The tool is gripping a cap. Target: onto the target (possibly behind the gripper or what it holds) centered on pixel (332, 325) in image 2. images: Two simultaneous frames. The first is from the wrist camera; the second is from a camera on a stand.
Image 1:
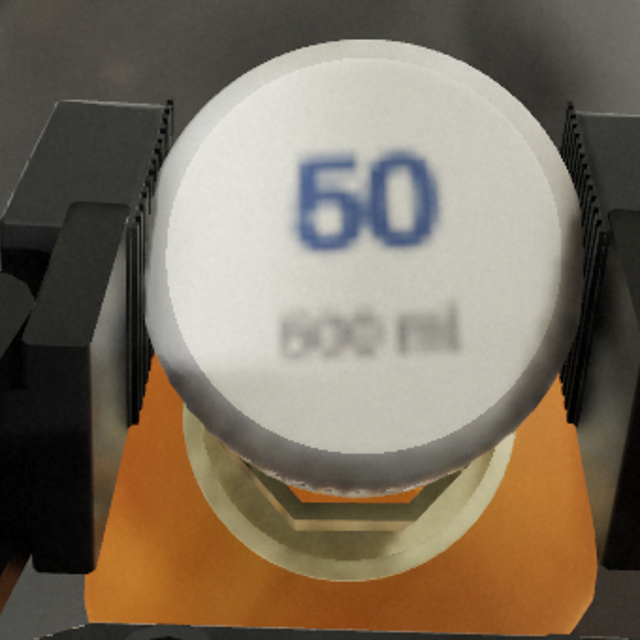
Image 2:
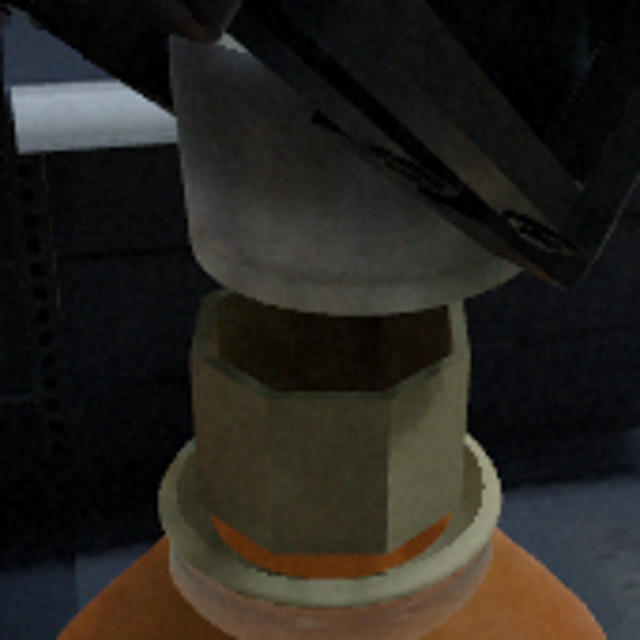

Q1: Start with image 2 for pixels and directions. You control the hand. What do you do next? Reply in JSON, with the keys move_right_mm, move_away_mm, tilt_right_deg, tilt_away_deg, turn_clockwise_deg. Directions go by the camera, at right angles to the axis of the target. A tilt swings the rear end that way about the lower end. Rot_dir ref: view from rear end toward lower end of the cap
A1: {"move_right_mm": -3.4, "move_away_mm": -3.8, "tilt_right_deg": 3, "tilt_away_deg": 1, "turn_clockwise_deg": 0}
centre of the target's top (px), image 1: (359, 369)
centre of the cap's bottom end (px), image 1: (361, 291)
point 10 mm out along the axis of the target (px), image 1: (364, 350)
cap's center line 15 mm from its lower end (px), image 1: (364, 260)
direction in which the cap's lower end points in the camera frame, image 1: [-0.07, 0.36, 0.93]
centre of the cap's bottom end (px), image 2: (370, 226)
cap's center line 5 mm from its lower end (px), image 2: (368, 176)
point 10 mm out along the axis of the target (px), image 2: (332, 228)
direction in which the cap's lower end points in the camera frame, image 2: [0.00, 0.85, 0.52]
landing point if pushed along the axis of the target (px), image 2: (369, 305)
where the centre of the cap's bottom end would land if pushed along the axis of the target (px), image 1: (357, 311)
